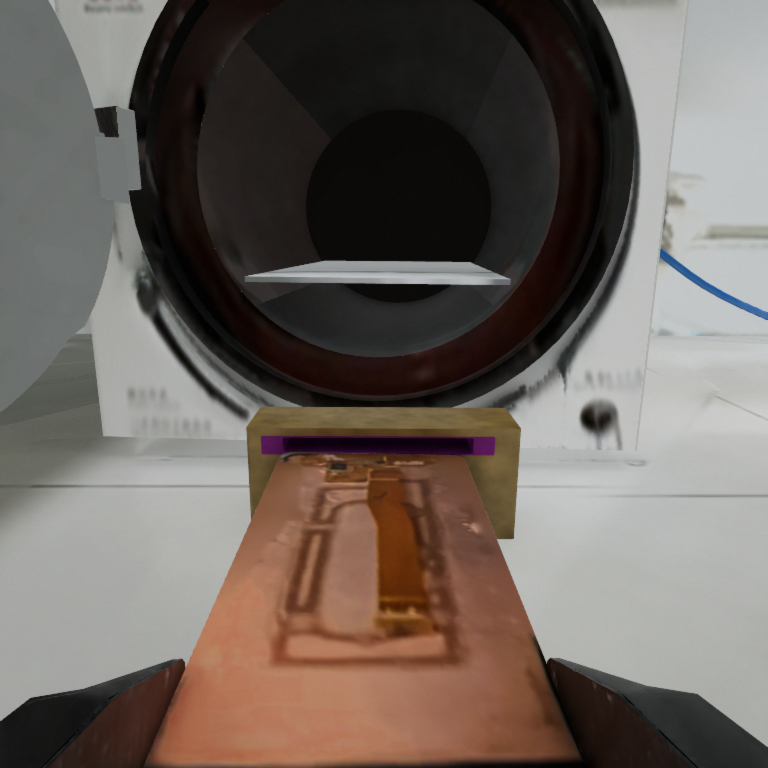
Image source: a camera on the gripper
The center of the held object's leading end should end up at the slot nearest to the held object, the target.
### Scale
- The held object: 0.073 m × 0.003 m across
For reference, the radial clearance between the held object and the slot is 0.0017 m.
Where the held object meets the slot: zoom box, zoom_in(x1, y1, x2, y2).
zoom_in(150, 298, 620, 768)
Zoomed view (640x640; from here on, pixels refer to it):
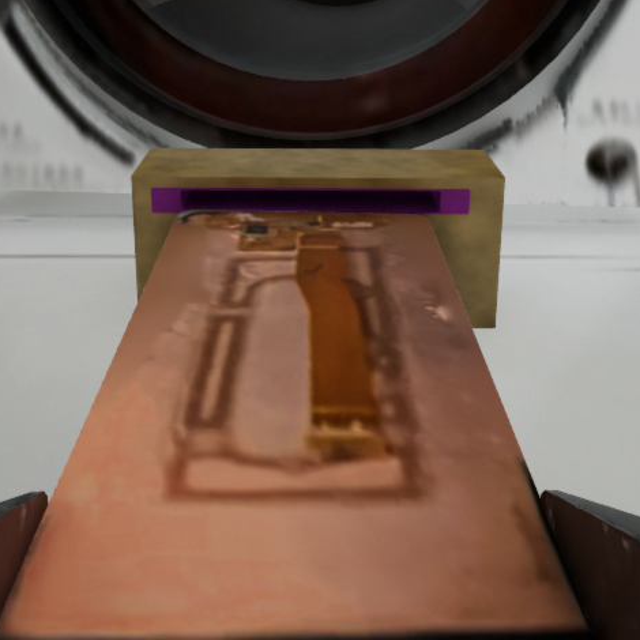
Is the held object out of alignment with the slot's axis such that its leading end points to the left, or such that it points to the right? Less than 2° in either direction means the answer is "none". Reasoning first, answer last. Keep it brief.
Leading end at x=303, y=216
50 mm back along its center line: x=301, y=293
If it were straight, that would be at x=300, y=292
The difference has a component of 1.6 px to the right
At about 4.28 px/mm, that's 1.6 / 4.28 = 0.4 mm
Its back end leans asin(0.4 / 50) = 0° that way
Answer: none
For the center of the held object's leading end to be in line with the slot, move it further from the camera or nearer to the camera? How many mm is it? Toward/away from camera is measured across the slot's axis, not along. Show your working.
Leading end at x=303, y=216, slot at x=310, y=201
Gap along the axis ≈ 0.9 mm
Pushed straight in, it lands at x=303, y=214
Its miss has a component of 14.1 px further from the camera
Scale that way ≈ 3.2 px/mm
Offset = 14.1 / 3.2 = 4.4 mm
Answer: nearer, 4.4 mm
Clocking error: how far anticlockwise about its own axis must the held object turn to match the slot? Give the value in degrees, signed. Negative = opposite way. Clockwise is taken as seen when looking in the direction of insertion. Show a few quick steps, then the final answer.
Across its leading end, its midline runs from x=186, y=213 to x=419, y=218
Matched to the slot, that would run from x=186, y=215 to x=419, y=216
So it's rolled about 1° clockwise
Answer: 1
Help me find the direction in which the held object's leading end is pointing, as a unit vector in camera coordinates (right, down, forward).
[-0.01, -0.24, 0.97]
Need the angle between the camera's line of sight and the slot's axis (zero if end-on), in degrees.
20°
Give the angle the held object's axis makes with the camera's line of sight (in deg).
21°
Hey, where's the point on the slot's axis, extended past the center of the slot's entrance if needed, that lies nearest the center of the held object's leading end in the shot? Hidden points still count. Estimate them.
x=310, y=202
